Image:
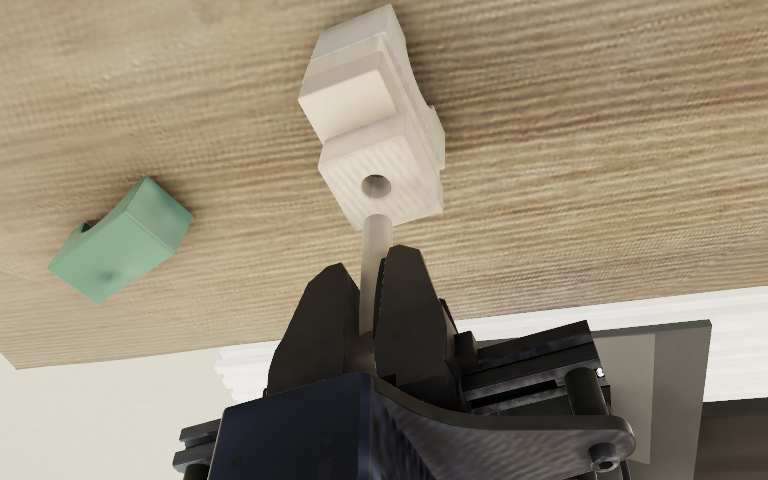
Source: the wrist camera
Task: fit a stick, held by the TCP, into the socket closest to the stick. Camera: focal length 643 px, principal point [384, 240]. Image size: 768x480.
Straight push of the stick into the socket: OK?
Not yet. Swing the stick's rear end 4 degrees to the left, pivoting on its leading end. Move the stick 0.0020 m to the left and 0.0029 m nearer to the camera. Then guide it straight in.
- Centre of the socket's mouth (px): [376, 187]
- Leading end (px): [377, 225]
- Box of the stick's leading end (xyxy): [362, 213, 392, 236]
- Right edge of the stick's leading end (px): [392, 226]
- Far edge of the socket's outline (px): [374, 199]
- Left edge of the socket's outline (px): [361, 185]
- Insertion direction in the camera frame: [0.07, -0.64, 0.77]
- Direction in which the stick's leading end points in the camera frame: [0.00, -0.64, 0.77]
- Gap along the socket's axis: 0.0154 m
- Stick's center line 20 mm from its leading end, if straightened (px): [372, 268]
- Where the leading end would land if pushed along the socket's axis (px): [381, 195]
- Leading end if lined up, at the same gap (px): [372, 216]
